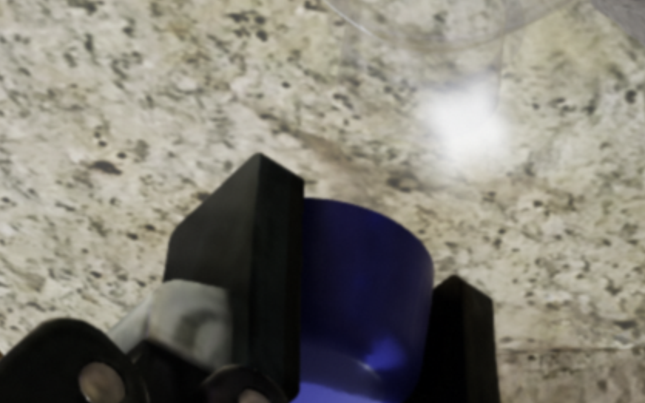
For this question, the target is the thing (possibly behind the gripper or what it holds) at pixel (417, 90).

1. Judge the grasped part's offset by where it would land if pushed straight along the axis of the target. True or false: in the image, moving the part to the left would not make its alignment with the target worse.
False
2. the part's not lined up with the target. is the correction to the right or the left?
to the right
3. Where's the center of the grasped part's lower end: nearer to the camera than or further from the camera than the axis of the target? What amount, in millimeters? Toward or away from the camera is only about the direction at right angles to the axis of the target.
further, 5.9 mm
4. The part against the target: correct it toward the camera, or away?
toward the camera
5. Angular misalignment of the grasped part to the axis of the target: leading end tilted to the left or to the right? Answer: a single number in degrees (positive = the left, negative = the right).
-1
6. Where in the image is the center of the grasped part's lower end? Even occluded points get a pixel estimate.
[327, 261]
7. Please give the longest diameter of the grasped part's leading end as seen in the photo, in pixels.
217 px
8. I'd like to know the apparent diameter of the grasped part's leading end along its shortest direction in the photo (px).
118 px
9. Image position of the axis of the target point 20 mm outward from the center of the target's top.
[404, 193]
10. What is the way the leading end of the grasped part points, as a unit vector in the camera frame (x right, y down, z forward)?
[0.14, -0.80, 0.59]
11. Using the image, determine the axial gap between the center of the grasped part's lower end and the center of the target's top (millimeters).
29.6 mm
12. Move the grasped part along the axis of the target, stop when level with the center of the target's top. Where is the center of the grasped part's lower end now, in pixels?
[353, 106]
